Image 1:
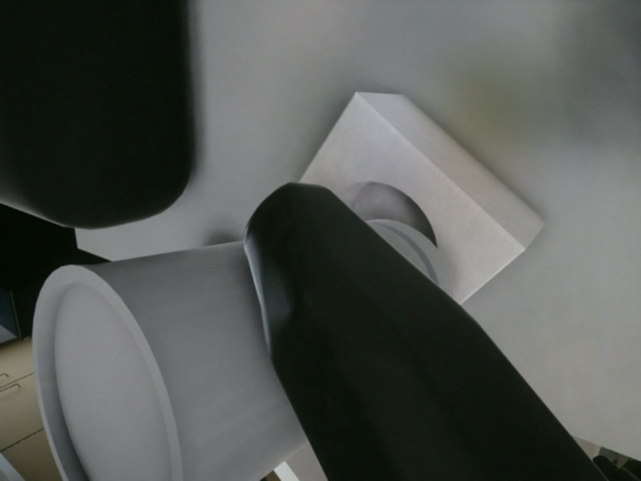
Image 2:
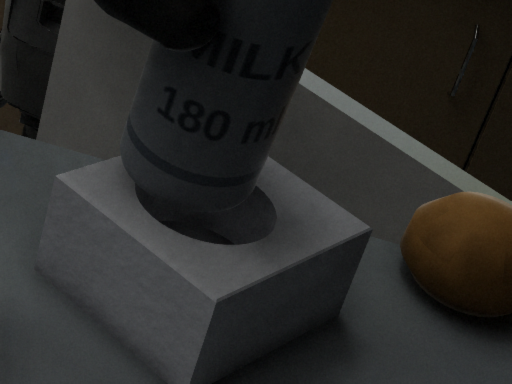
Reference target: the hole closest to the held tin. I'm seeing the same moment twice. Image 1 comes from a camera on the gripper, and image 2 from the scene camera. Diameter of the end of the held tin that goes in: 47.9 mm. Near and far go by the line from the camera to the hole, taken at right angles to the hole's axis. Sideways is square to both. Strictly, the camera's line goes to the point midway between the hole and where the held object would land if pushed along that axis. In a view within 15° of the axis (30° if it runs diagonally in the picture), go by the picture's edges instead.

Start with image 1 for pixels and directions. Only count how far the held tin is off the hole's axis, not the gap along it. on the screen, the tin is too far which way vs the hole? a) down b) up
a
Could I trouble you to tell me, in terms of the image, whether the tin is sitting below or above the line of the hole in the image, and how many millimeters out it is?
Below, 14.4 mm
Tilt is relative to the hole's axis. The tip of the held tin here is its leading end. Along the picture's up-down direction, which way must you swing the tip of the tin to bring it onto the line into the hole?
Upward
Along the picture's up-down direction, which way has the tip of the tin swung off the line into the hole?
Downward
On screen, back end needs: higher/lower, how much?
Lower, 7°
